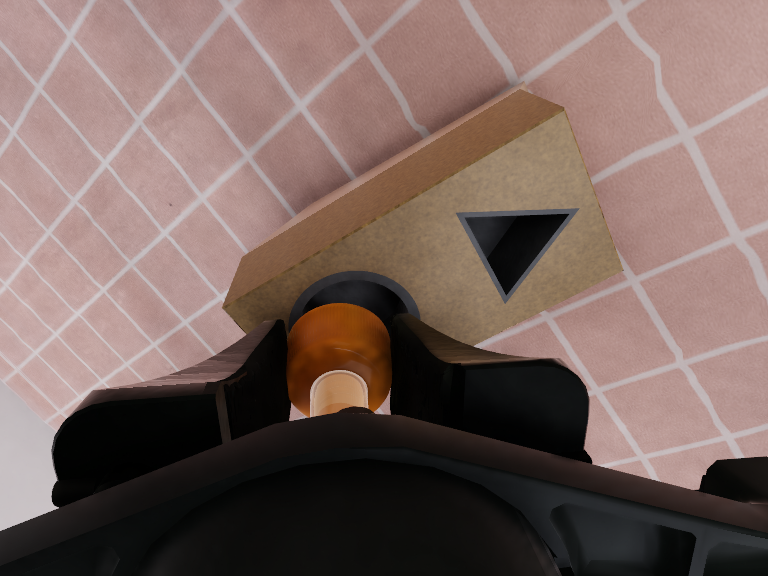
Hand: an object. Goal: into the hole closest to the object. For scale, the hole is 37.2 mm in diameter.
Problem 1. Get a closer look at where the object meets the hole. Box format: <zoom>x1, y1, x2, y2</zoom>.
<zoom>190, 200, 480, 490</zoom>
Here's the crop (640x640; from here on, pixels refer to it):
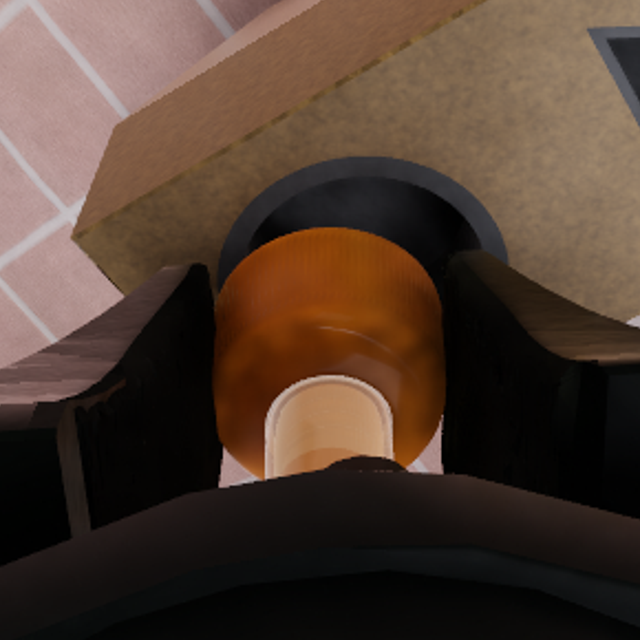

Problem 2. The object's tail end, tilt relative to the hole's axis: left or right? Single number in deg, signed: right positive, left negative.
0

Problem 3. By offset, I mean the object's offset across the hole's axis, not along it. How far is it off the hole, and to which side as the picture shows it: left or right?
5.4 mm to the left

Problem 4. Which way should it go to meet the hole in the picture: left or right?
Right

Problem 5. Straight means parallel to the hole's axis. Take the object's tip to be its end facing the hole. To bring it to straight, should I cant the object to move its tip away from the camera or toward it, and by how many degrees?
Tip toward the camera, 3°

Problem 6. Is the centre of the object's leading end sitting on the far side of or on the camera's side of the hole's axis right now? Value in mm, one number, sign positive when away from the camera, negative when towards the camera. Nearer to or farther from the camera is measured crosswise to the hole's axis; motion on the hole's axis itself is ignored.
-0.2
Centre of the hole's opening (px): (364, 285)
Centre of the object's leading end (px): (329, 321)
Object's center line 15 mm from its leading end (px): (328, 387)
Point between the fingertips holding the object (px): (329, 335)
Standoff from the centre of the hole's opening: 9.3 mm
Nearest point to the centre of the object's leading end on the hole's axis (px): (366, 322)
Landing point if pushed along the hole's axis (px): (329, 284)
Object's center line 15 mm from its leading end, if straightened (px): (328, 391)
